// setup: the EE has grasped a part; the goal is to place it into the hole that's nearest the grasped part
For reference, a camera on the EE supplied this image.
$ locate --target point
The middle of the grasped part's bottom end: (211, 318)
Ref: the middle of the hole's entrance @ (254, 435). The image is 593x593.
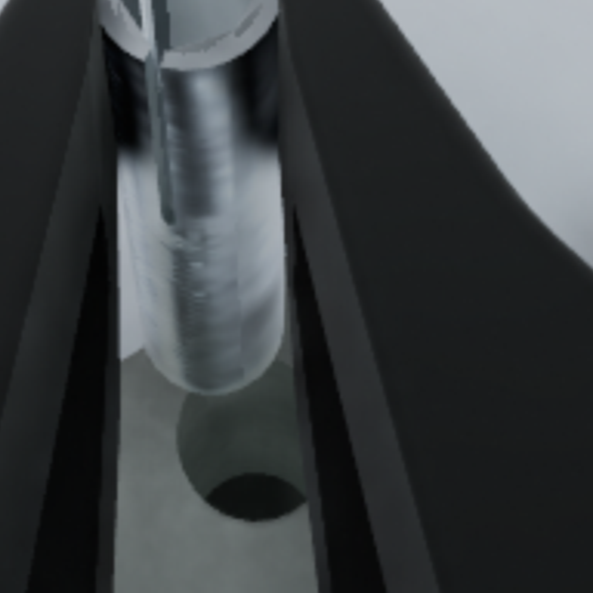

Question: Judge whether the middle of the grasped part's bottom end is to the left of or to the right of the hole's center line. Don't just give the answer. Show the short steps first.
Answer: Leading end at (211, 318), hole at (254, 435)
Gap along the axis ≈ 14.3 mm
Pushed straight in, it lands at (216, 390)
Its miss has a component of 35.7 px to the left
Scale that way ≈ 12.97 px/mm
Offset = 35.7 / 12.97 = 2.8 mm
Answer: Left
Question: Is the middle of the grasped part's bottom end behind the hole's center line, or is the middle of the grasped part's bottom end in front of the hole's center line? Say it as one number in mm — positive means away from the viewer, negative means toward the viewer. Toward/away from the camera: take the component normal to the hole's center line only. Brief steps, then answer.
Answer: Leading end at (211, 318), hole at (254, 435)
Gap along the axis ≈ 14.3 mm
Pushed straight in, it lands at (216, 390)
Its miss has a component of 46.9 px away from the viewer
Scale that way ≈ 13.78 px/mm
Offset = 46.9 / 13.78 = 3.4 mm
Answer: 3.4
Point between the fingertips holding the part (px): (191, 10)
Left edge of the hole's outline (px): (176, 438)
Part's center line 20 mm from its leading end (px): (203, 197)
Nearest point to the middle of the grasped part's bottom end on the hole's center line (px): (252, 366)
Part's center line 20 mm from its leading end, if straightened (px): (204, 197)
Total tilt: 0 degrees
